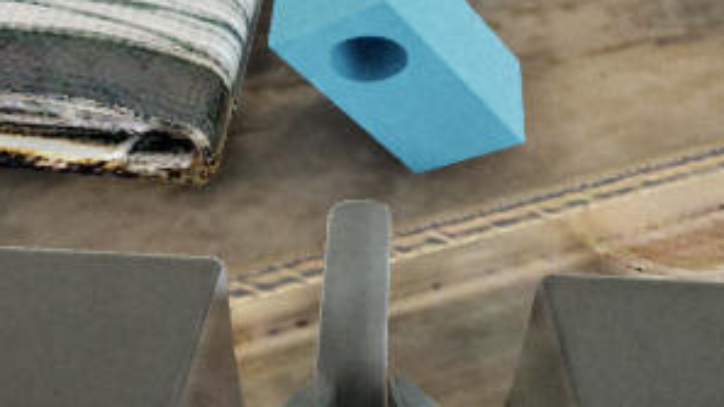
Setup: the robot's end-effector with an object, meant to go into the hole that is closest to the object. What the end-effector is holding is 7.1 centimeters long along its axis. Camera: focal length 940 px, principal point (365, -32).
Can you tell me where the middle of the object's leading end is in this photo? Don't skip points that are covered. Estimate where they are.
(360, 206)
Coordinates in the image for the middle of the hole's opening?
(367, 59)
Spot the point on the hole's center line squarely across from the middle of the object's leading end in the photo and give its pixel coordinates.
(359, 187)
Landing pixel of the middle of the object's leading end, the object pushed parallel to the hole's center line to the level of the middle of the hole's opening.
(368, 79)
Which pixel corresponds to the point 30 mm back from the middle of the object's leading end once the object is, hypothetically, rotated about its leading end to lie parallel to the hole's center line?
(349, 376)
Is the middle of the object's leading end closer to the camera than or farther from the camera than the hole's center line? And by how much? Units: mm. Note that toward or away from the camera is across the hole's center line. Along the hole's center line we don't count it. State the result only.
farther, 7 mm
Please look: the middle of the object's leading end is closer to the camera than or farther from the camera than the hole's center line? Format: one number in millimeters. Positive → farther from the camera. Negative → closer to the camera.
7
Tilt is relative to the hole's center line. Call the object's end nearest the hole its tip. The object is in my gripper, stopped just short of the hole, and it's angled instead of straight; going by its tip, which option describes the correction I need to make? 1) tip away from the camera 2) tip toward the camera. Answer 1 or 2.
1
